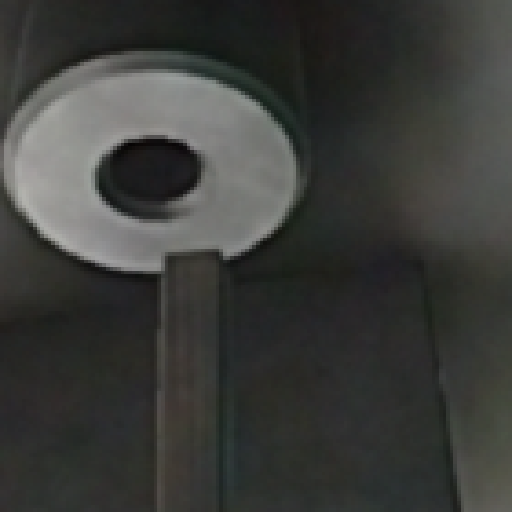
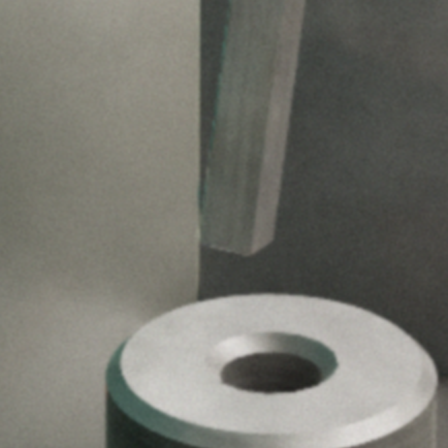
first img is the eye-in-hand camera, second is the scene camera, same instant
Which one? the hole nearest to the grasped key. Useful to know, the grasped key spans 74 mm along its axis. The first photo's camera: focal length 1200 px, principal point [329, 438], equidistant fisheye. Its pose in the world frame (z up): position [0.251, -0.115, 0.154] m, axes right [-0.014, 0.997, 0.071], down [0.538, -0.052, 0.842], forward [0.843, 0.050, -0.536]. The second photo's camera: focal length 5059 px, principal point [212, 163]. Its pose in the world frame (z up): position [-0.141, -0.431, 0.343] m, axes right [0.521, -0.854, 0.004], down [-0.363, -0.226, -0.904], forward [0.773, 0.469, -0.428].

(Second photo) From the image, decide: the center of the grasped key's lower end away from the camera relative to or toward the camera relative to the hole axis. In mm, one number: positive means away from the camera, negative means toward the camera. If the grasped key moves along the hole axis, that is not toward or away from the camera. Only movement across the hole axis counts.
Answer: 3
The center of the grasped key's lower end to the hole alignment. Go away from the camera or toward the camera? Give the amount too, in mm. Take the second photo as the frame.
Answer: Toward, 3 mm
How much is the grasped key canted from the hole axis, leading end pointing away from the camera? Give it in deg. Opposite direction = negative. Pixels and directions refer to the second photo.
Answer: -9.1
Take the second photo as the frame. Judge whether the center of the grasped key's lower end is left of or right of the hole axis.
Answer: Left
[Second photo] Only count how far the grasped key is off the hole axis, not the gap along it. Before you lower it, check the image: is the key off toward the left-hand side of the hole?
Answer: Yes
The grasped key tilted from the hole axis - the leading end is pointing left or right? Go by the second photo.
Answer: Left
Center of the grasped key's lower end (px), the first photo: [197, 262]
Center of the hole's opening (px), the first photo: [155, 180]
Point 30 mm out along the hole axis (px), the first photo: [150, 348]
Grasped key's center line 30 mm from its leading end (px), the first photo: [197, 475]
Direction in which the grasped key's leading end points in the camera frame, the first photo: [-0.04, -0.93, 0.36]
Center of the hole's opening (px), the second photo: [271, 362]
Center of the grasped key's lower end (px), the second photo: [235, 244]
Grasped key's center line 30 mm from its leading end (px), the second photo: [264, 25]
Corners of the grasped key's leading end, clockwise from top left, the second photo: [195, 244], [218, 230], [273, 244], [252, 258]
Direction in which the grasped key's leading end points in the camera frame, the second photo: [-0.13, 0.95, 0.28]
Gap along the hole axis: 16 mm
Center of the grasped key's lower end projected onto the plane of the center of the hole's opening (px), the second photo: [234, 350]
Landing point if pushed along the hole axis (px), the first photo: [197, 179]
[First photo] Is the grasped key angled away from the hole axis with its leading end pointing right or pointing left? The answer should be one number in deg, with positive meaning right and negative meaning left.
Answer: 0.2
